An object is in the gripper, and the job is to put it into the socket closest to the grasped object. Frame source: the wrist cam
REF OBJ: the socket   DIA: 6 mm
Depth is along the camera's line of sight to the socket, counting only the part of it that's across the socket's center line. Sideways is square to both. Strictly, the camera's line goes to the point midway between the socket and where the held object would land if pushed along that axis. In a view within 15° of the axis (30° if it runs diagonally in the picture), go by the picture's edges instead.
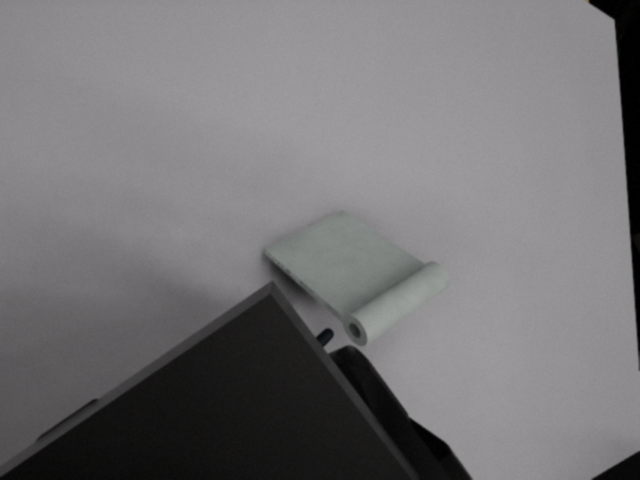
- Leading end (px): x=332, y=330
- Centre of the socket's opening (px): x=354, y=330
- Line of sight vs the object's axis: 80°
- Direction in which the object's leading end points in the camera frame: [0.72, -0.64, 0.27]
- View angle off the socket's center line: 60°
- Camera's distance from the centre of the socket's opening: 19.8 cm
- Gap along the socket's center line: 10.3 mm
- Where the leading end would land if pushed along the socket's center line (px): x=353, y=316

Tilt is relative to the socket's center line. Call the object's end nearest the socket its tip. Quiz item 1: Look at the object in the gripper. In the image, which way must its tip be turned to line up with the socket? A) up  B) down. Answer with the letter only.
B

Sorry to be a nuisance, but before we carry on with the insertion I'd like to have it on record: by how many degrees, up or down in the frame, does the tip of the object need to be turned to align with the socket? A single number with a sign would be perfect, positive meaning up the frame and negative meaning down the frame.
-11°

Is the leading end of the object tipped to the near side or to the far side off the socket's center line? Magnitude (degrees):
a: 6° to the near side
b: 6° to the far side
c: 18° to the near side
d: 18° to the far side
c

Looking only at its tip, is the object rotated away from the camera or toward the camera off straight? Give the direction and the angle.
Toward the camera, 18°

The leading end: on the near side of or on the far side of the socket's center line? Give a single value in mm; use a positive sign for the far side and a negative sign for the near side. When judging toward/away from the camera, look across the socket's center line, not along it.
-4.5
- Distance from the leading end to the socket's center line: 6.3 mm
